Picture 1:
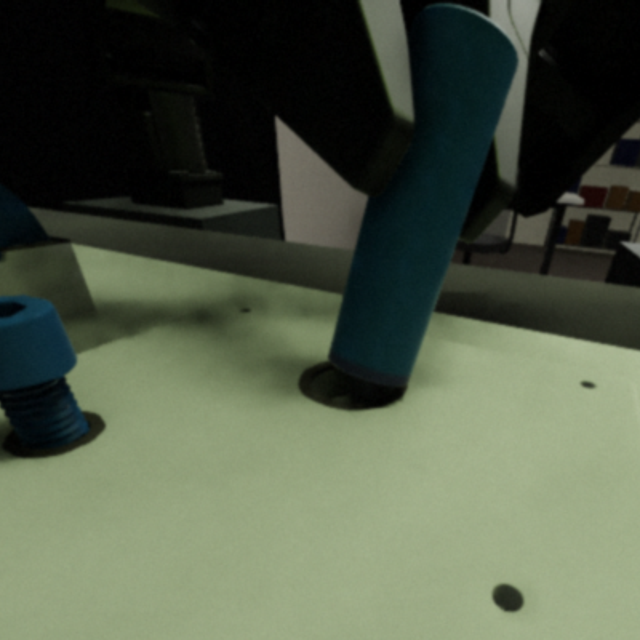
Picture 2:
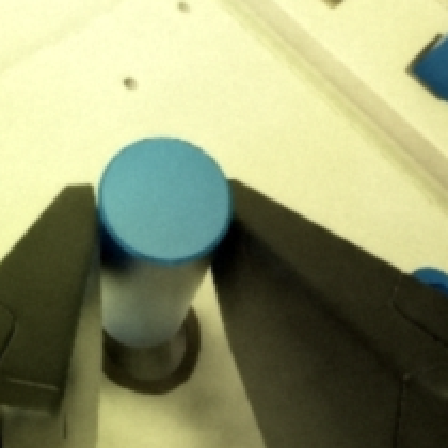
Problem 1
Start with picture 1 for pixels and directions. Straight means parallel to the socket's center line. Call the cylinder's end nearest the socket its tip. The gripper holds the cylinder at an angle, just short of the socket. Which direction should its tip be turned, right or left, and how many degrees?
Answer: Right, 14.9 degrees
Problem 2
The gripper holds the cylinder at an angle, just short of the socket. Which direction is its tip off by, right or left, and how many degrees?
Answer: Left, 14.9 degrees
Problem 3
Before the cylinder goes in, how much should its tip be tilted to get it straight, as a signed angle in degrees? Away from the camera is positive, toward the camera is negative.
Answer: +12.3°
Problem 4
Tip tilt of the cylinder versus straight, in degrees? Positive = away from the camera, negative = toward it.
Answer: -12.3°
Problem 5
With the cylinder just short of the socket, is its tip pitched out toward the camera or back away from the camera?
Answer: Out toward the camera
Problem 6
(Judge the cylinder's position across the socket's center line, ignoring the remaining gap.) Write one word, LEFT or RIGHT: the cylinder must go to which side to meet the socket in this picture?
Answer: LEFT
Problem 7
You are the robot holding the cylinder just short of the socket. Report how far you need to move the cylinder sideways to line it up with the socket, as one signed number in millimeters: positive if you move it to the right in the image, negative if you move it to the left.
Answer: -2.9 mm
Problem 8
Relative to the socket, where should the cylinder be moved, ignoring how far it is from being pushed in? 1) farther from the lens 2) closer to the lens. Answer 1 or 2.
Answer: 1
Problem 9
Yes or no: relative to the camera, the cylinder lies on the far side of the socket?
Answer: No
